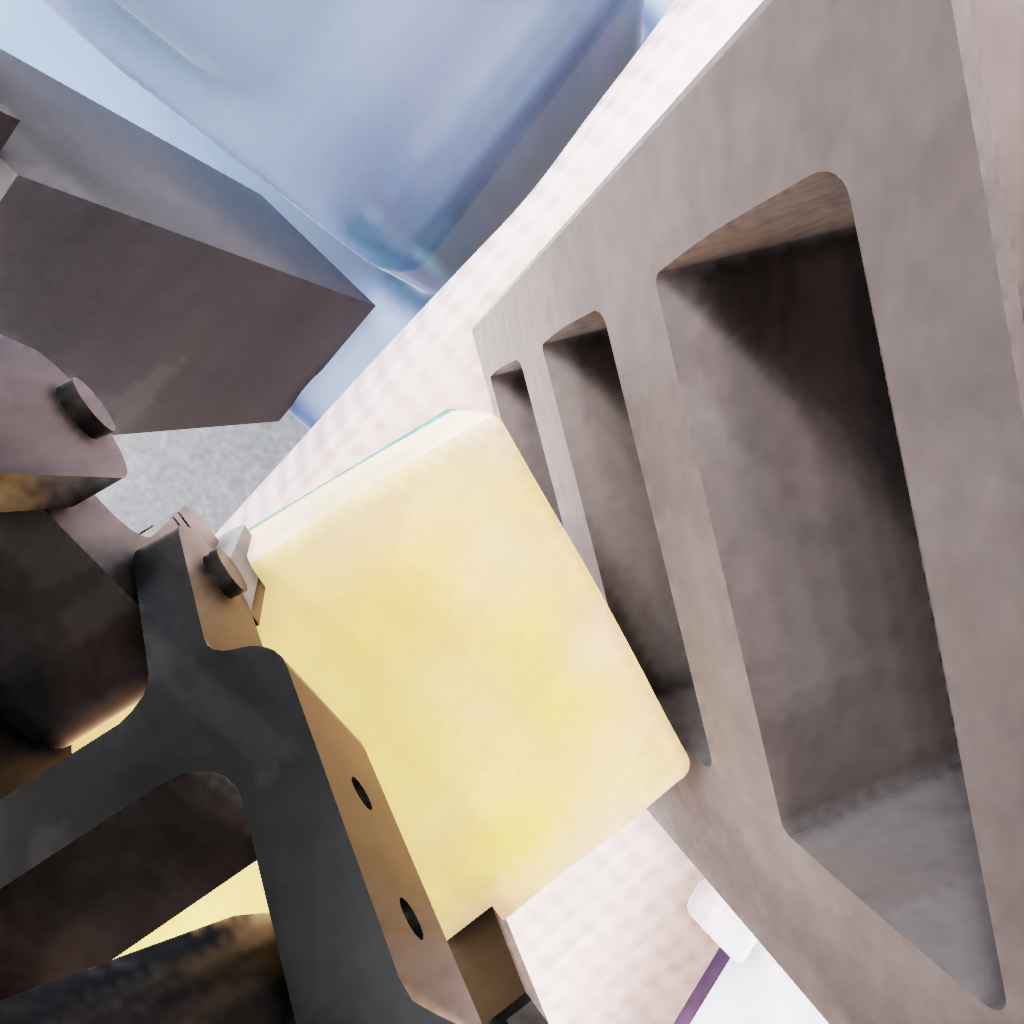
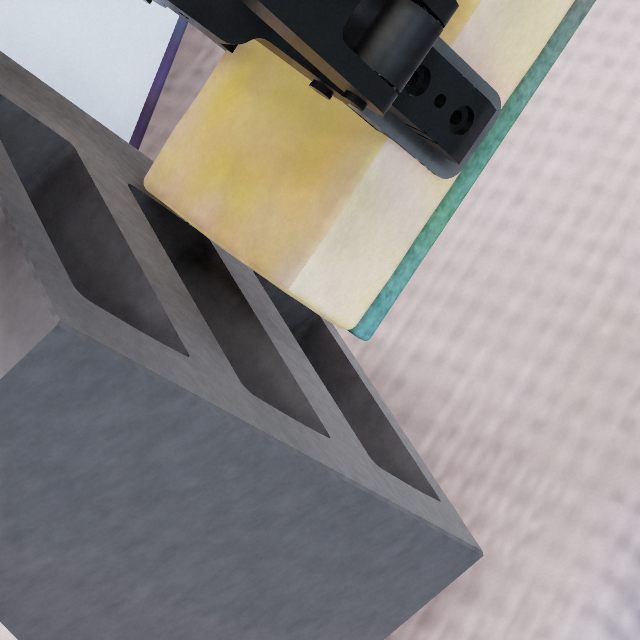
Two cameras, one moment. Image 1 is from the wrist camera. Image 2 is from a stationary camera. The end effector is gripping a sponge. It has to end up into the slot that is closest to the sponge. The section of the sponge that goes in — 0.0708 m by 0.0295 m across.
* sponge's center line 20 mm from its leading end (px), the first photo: (477, 648)
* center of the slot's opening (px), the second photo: (225, 305)
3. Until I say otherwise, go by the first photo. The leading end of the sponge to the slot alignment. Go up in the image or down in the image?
up
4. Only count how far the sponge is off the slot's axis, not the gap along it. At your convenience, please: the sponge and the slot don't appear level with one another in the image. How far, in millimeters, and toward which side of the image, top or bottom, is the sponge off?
Toward the bottom, 5 mm
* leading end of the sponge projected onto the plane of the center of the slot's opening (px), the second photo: (213, 290)
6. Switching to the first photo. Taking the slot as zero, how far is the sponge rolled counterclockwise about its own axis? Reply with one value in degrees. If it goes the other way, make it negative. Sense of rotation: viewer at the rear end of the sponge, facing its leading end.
-6
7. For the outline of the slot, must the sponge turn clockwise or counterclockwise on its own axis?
counterclockwise
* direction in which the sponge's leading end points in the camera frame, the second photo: [-0.55, 0.83, 0.05]
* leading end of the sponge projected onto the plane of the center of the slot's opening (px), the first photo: (629, 564)
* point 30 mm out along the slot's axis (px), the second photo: (317, 219)
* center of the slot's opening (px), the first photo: (620, 538)
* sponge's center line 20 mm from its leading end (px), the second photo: (292, 190)
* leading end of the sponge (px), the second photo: (245, 261)
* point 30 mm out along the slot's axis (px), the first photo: (456, 589)
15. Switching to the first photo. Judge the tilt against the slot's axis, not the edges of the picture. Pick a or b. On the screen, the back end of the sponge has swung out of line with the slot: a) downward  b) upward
a
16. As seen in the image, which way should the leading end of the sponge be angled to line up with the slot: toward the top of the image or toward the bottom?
bottom
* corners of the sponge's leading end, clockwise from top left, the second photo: (134, 183), (214, 233), (367, 346), (283, 296)
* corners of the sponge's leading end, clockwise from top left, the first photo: (454, 405), (502, 402), (703, 771), (624, 704)
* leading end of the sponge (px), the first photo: (574, 582)
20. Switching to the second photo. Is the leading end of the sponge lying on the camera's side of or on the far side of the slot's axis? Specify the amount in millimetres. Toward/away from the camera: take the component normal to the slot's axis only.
2 mm to the far side
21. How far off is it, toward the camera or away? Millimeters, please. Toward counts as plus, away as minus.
-2 mm
